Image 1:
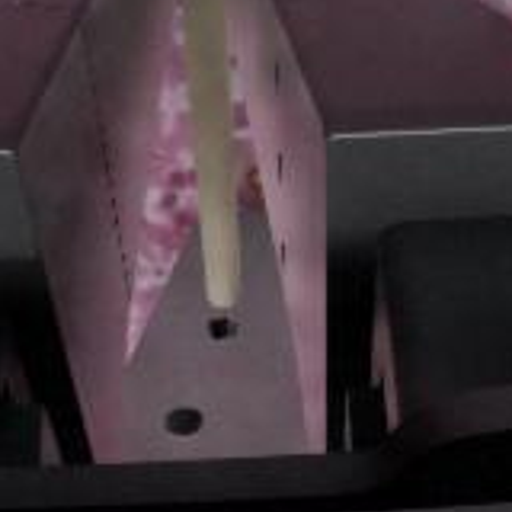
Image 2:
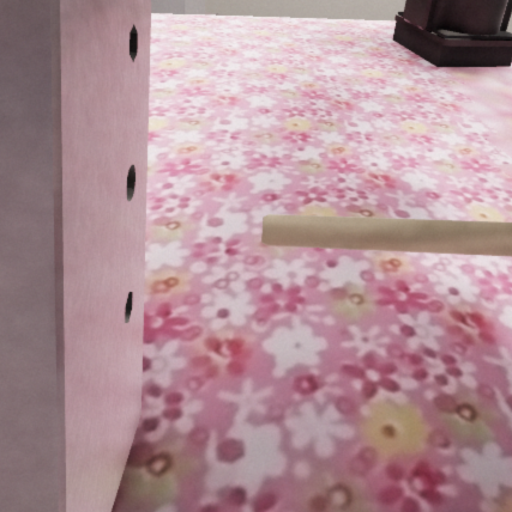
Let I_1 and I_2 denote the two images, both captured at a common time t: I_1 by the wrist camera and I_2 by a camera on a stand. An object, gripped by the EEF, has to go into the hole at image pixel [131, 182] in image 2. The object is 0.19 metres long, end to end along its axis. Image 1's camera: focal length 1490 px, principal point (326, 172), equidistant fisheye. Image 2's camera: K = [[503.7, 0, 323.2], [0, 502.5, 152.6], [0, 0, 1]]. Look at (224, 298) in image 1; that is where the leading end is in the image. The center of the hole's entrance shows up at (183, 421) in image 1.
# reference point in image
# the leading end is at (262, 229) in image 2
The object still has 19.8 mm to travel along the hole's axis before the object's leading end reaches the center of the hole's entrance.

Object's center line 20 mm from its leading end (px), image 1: (215, 174)
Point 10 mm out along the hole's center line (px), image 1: (177, 367)
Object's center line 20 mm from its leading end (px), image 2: (396, 234)
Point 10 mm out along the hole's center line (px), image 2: (199, 186)
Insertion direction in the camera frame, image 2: [-0.99, -0.07, -0.15]
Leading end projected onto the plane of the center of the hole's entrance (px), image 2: (119, 223)
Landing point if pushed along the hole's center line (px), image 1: (233, 408)

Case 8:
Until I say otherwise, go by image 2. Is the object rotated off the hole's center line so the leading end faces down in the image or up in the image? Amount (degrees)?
0°

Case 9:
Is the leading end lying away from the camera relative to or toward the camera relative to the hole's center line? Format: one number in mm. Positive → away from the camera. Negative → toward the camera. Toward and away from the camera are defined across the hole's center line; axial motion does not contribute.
-5

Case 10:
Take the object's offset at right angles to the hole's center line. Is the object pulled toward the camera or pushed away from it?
pulled

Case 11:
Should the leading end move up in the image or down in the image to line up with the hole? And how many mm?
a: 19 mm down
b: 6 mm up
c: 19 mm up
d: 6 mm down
b

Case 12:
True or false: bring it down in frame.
False

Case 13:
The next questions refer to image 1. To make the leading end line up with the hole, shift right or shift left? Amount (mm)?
7 mm left
